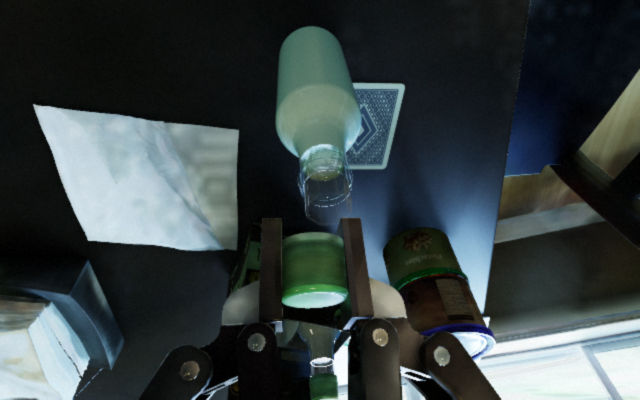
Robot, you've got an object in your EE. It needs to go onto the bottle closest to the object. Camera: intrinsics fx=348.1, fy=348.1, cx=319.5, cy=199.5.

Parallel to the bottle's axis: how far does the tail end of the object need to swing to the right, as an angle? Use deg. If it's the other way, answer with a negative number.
1
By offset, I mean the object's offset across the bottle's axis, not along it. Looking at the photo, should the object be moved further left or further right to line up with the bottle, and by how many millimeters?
Further right, 8.1 mm
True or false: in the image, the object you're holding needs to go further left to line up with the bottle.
False
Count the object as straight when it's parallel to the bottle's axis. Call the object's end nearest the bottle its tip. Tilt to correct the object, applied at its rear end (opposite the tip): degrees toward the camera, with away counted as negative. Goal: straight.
16°
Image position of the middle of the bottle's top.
[328, 209]
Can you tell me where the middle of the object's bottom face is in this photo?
[311, 245]
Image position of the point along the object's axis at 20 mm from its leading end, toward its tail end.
[314, 298]
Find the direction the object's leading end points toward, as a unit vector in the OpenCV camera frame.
[-0.06, -0.86, 0.50]
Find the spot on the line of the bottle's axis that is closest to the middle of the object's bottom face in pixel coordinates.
[332, 244]
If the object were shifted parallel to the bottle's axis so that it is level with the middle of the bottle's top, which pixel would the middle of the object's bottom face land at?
[309, 210]
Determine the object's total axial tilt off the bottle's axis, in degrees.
16°
